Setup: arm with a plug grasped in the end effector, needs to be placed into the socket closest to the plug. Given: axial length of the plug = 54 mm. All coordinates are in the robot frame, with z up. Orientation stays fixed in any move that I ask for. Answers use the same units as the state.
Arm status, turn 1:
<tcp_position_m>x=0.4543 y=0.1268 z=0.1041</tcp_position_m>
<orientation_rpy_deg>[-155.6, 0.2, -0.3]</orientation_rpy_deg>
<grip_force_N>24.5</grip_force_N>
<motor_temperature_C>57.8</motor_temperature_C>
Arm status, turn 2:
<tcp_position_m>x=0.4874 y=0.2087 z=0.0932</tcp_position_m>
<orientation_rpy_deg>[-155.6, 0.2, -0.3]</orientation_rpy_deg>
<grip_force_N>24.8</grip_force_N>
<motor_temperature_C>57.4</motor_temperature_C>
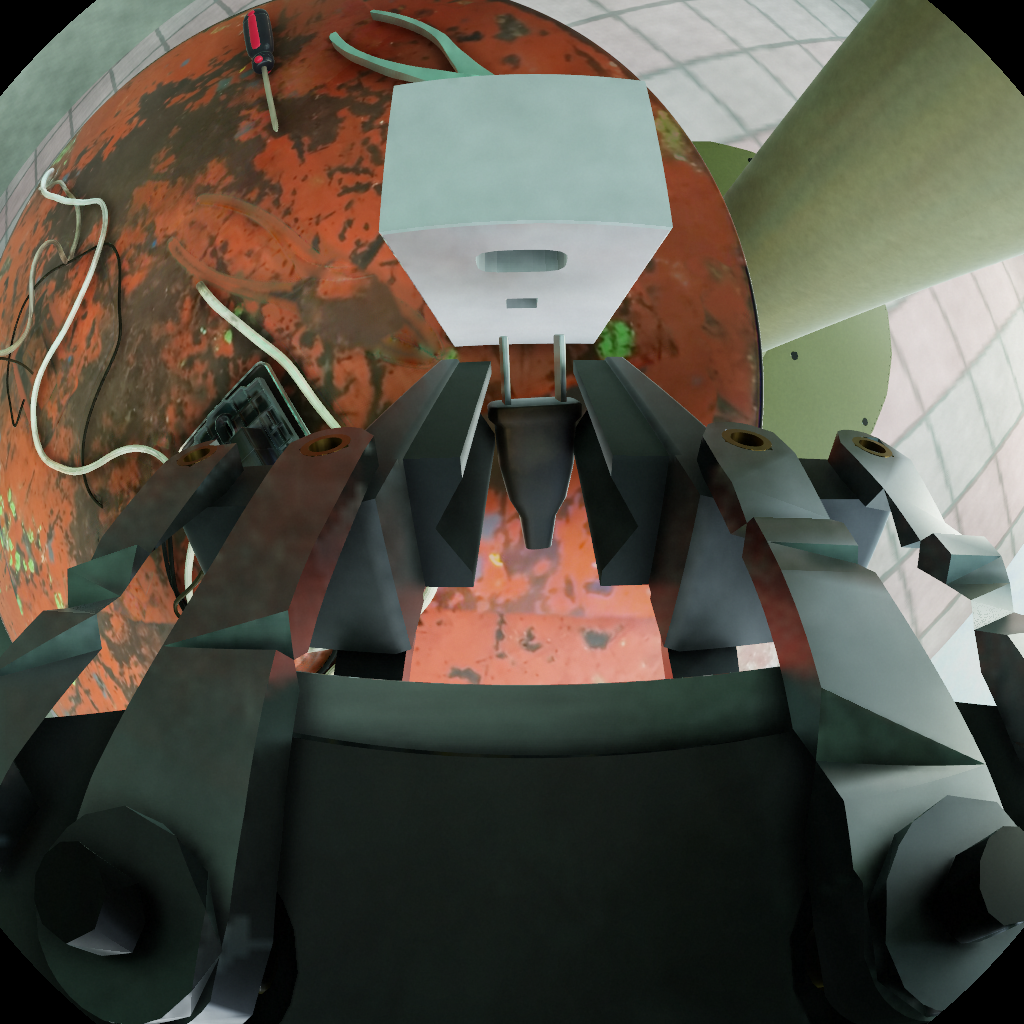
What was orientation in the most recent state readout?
[-155.6, 0.2, -0.3]
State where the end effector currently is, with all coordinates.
x=0.4874 y=0.2087 z=0.0932
